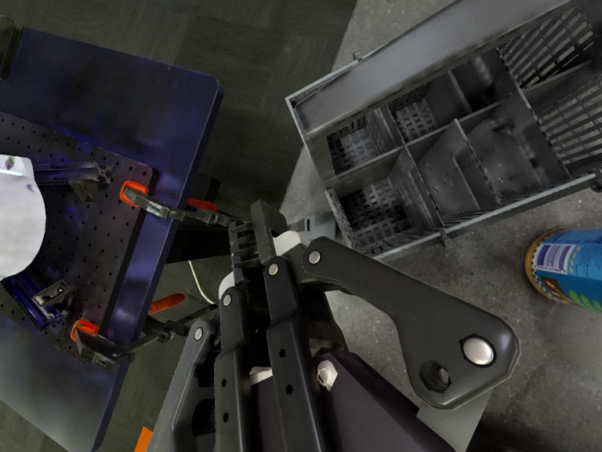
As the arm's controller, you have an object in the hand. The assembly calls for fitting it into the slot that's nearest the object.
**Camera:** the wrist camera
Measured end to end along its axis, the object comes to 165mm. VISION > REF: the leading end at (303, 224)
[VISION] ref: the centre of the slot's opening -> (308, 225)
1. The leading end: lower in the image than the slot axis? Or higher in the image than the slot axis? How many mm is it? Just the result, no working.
0 mm
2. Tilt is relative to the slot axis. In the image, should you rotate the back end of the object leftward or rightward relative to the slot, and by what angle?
Leftward, 2°
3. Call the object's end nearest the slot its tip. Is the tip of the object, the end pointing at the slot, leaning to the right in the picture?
No
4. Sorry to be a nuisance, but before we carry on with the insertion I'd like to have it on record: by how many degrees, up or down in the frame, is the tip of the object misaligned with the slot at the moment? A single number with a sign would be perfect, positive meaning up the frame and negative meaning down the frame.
+6°
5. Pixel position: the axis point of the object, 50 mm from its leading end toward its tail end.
(294, 227)
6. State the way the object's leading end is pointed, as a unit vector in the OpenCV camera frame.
[0.18, -0.06, 0.98]
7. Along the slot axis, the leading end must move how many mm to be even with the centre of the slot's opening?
Can't tell exactly from nearly end-on: about 20 to 50 mm. A look from the side would help.
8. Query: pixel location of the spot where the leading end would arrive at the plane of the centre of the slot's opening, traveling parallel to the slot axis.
(308, 225)
